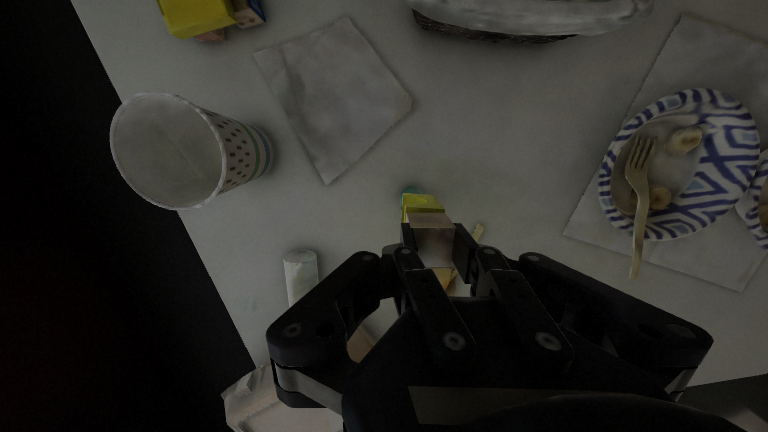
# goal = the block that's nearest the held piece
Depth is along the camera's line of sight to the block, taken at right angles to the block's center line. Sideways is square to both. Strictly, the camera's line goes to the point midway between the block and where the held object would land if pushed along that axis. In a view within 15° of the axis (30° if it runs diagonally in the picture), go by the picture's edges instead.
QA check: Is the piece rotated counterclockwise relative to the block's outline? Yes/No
Yes

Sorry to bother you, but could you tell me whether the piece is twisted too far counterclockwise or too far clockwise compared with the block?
Counterclockwise

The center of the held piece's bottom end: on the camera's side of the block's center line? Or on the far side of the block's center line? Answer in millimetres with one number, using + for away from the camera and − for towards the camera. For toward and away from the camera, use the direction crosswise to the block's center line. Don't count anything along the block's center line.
2

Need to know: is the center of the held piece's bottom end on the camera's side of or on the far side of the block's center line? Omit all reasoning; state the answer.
far side

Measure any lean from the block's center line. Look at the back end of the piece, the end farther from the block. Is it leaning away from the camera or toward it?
Away

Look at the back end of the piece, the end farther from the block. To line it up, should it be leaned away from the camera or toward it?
Toward it

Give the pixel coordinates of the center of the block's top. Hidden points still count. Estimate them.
(423, 226)

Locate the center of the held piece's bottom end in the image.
(424, 230)

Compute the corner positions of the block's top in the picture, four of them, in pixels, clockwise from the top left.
(405, 206), (445, 209), (441, 246), (402, 243)

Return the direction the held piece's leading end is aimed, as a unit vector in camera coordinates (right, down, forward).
[-0.02, -0.33, 0.94]

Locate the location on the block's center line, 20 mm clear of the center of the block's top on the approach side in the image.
(427, 235)

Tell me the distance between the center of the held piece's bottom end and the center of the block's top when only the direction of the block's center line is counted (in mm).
5 mm

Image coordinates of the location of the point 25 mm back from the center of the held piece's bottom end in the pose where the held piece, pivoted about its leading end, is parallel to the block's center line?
(429, 243)

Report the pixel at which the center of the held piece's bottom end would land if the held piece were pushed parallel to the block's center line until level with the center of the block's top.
(423, 228)

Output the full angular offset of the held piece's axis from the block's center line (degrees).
5.3°
